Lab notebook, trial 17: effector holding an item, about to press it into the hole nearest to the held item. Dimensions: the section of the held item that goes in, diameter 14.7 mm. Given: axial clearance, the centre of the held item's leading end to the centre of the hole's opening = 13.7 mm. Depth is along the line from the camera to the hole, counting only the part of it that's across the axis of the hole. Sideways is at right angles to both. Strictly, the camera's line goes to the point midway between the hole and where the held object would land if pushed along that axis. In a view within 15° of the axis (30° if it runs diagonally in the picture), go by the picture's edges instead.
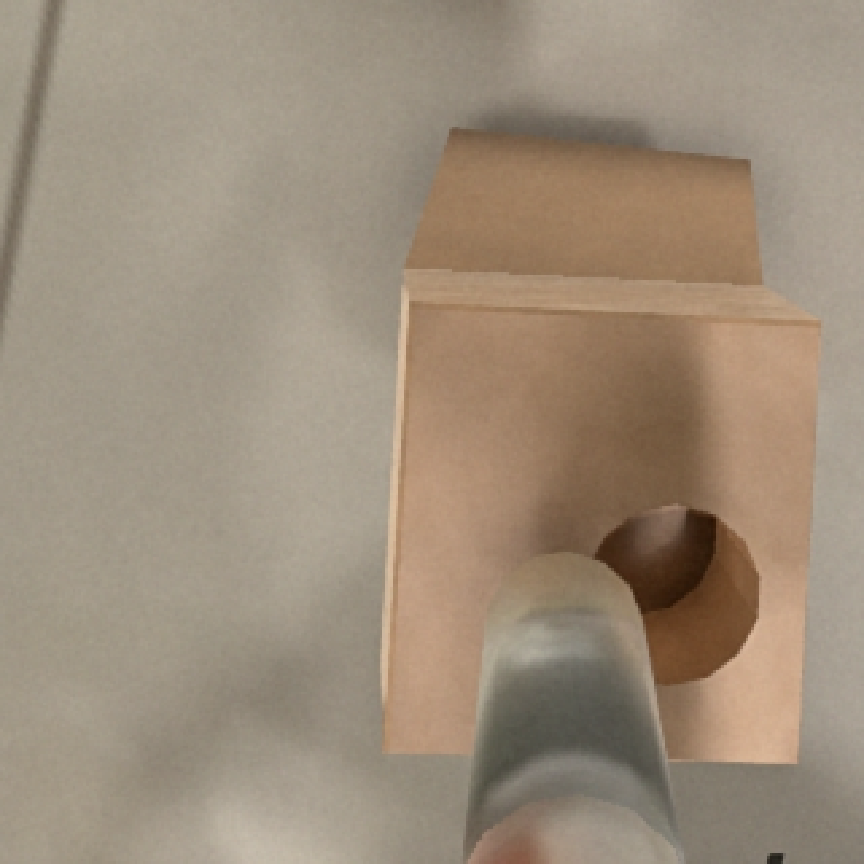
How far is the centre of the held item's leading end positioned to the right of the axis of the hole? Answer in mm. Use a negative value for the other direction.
-11

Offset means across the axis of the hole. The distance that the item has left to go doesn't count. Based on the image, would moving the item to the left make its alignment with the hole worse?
Yes
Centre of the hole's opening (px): [672, 595]
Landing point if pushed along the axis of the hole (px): [548, 582]
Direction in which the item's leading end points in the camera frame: [0.03, 0.02, 1.00]

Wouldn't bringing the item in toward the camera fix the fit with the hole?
No

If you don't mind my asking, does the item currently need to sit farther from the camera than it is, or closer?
farther

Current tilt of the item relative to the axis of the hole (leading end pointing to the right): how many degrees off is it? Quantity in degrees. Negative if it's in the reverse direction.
5

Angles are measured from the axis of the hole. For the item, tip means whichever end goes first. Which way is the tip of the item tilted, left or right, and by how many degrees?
Right, 5 degrees
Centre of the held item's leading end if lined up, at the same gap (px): [697, 641]
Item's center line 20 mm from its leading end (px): [566, 709]
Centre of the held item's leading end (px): [563, 628]
